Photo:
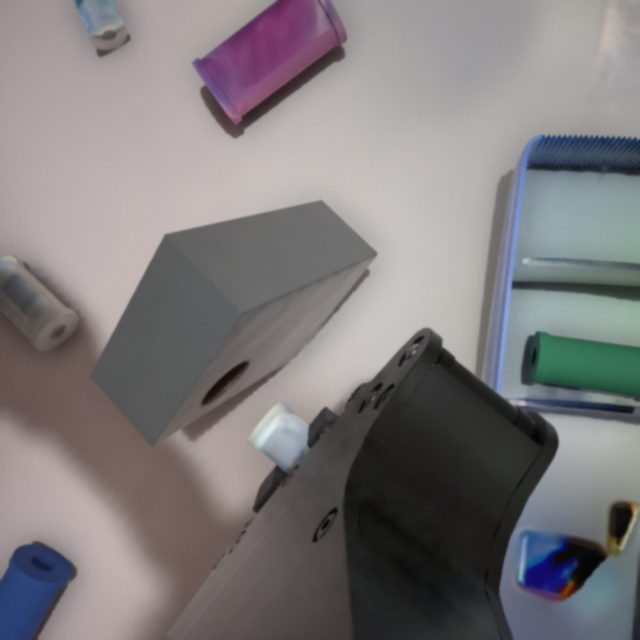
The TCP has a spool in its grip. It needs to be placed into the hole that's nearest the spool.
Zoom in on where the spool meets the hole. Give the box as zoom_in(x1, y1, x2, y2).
zoom_in(210, 320, 380, 490)
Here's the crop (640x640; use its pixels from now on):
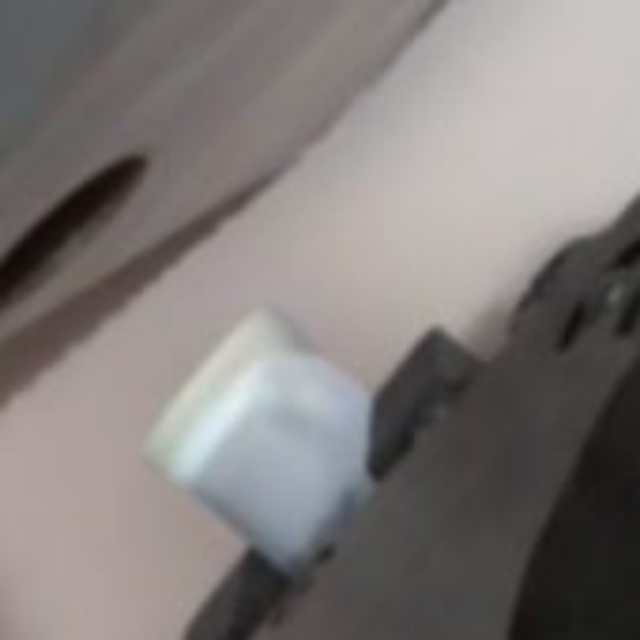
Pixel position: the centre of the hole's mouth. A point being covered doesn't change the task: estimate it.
(59,238)
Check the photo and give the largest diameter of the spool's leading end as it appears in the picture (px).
205 px
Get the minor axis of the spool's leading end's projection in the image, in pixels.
26 px
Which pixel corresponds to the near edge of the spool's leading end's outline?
(198,371)
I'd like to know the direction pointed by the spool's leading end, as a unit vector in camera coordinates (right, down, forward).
[-0.77, -0.61, 0.16]
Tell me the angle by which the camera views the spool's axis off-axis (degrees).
83°
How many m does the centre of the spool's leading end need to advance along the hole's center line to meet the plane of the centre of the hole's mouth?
0.0153 m
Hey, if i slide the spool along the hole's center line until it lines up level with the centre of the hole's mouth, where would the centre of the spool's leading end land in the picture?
(69,234)
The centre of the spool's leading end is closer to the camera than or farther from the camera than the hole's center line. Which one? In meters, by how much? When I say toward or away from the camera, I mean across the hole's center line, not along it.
farther, 0.0015 m
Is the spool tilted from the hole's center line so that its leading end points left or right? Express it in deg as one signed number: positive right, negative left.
-6
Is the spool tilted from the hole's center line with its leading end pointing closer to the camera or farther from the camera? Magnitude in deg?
0°
